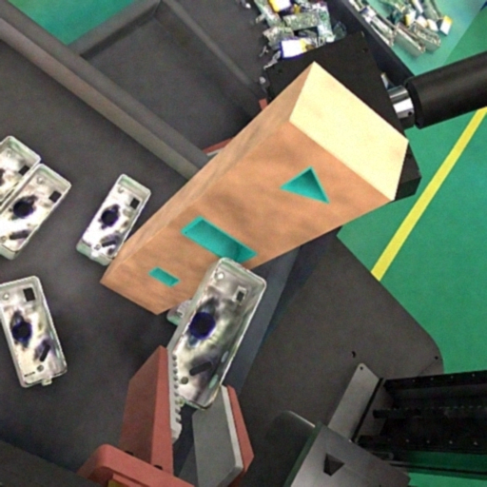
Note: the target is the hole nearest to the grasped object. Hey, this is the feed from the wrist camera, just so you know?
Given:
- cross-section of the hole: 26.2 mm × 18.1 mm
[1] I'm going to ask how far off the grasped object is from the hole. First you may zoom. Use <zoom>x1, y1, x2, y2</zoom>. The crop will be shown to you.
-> <zoom>80, 180, 350, 450</zoom>
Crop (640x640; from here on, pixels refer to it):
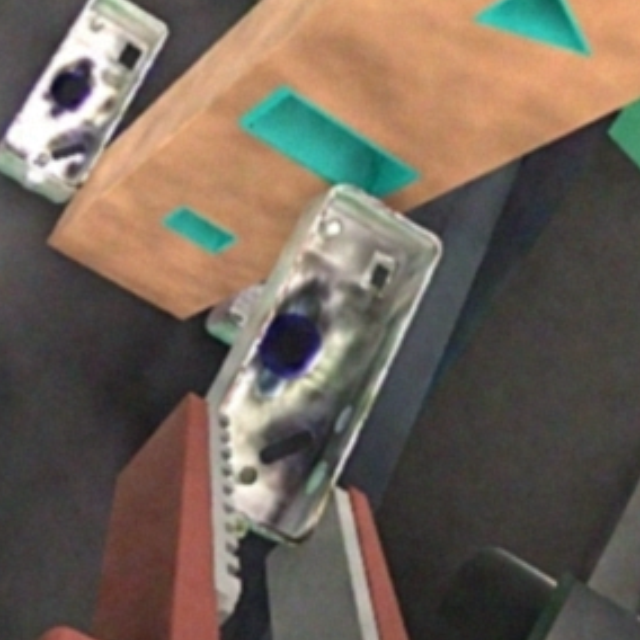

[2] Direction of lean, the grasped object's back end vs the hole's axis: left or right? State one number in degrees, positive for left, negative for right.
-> +4

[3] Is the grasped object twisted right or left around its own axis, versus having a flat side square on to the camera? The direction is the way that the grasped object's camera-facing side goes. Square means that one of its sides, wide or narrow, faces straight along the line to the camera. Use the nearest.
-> right

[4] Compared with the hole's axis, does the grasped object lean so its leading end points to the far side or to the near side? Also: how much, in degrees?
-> 8° to the near side

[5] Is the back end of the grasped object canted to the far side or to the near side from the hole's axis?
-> far side

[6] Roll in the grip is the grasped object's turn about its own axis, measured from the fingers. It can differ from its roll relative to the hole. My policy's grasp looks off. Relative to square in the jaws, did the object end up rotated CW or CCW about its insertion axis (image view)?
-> CCW
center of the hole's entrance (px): [327, 149]
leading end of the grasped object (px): [381, 211]
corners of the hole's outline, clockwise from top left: [247, 126], [289, 94], [410, 172], [361, 198]
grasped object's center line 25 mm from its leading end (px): [319, 336]
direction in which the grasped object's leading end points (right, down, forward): [0.42, -0.83, 0.36]
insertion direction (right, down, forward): [0.34, -0.80, 0.49]

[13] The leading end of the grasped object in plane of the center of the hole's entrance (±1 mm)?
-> no
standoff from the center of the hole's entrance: 7.5 mm
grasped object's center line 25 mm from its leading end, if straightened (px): [330, 335]
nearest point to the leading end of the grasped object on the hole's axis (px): [312, 183]
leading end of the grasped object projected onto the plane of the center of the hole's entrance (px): [395, 177]
